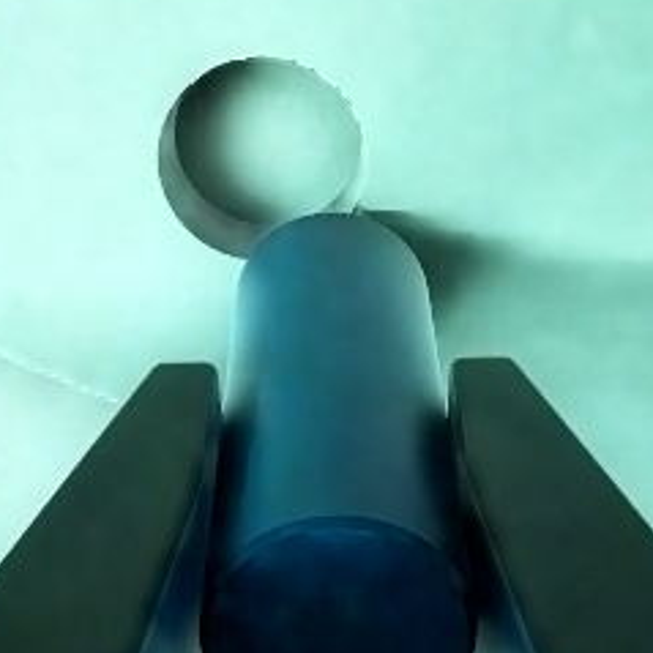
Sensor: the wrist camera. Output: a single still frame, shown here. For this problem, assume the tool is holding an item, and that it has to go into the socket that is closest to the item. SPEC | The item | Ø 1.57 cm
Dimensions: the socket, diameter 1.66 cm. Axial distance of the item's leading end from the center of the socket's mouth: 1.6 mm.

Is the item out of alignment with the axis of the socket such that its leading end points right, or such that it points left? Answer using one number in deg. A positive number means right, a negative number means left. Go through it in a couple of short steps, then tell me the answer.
Leading end at [332, 300]
30 mm back along its center line: [335, 477]
If it were straight, that would be at [330, 417]
The difference has a component of 5.9 px right
At about 15.29 px/mm, that's 5.9 / 15.29 = 0.4 mm
Its tail end leans asin(0.4 / 30) = 1° that way, so its leading end points left
Answer: -1

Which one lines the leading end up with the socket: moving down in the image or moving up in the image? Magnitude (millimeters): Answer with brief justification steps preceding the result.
Leading end at [332, 300], socket at [261, 159]
Gap along the axis ≈ 1.6 mm
Pushed straight in, it lands at [332, 295]
Its miss has a component of 135.1 px down in the image
Scale that way ≈ 11.9 px/mm
Offset = 135.1 / 11.9 = 11.4 mm
Answer: 11.4 mm up

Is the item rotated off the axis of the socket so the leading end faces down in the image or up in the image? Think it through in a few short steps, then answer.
Leading end at [332, 300]
30 mm back along its center line: [335, 477]
If it were straight, that would be at [330, 417]
The difference has a component of 60.9 px down in the image
At about 14.39 px/mm, that's 60.9 / 14.39 = 4.2 mm
Its tail end leans asin(4.2 / 30) = 8° that way, so its leading end points up in the image
Answer: up
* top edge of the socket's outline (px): [261, 56]
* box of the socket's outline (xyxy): [158, 57, 364, 260]
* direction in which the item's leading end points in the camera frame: [0.03, -0.46, 0.89]
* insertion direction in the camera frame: [0.04, -0.33, 0.94]
